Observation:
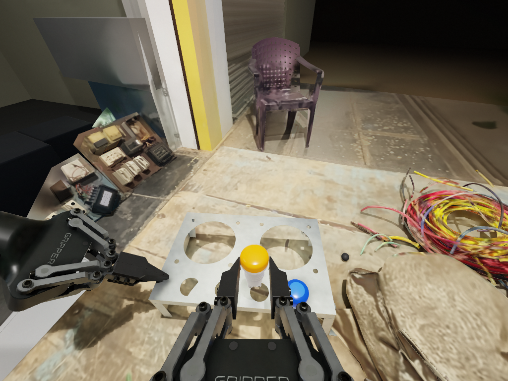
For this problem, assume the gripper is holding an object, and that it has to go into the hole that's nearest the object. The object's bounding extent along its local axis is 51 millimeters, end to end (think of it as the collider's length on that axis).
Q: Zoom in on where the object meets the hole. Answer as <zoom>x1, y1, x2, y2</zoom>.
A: <zoom>190, 230, 290, 330</zoom>
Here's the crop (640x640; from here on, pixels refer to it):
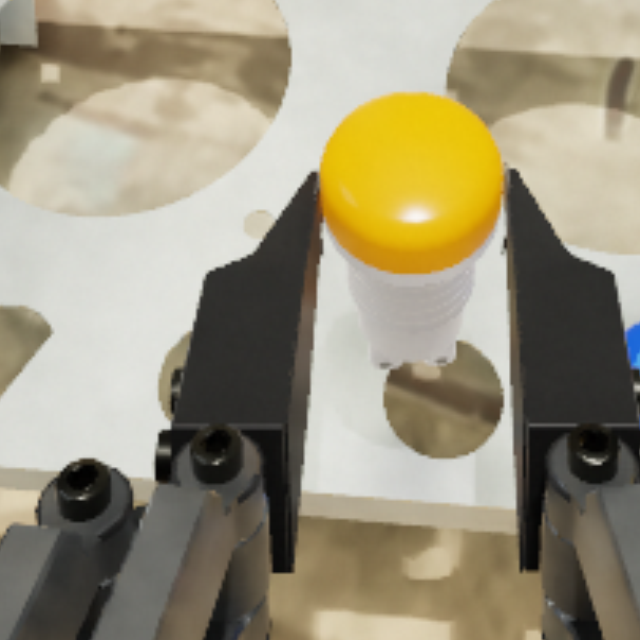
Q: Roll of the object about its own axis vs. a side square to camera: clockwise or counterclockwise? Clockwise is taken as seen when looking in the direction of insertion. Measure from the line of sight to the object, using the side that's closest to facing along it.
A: Counterclockwise
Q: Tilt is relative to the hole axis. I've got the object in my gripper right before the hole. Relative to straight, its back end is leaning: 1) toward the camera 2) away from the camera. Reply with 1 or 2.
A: 2
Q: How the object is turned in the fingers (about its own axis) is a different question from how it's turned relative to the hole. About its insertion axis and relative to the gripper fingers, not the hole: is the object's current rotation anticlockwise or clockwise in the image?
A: anticlockwise
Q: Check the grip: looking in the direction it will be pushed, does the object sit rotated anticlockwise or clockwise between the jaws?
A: It sits rotated anticlockwise between the jaws.
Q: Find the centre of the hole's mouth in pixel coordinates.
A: [443, 395]
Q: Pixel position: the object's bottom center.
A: [410, 339]
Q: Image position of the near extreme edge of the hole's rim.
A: [443, 459]
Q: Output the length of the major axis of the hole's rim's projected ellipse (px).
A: 124 px
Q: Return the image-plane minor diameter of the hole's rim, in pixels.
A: 120 px
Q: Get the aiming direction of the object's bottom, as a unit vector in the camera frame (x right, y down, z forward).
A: [0.00, 0.80, 0.60]
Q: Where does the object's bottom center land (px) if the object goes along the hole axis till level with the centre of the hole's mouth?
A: [411, 396]
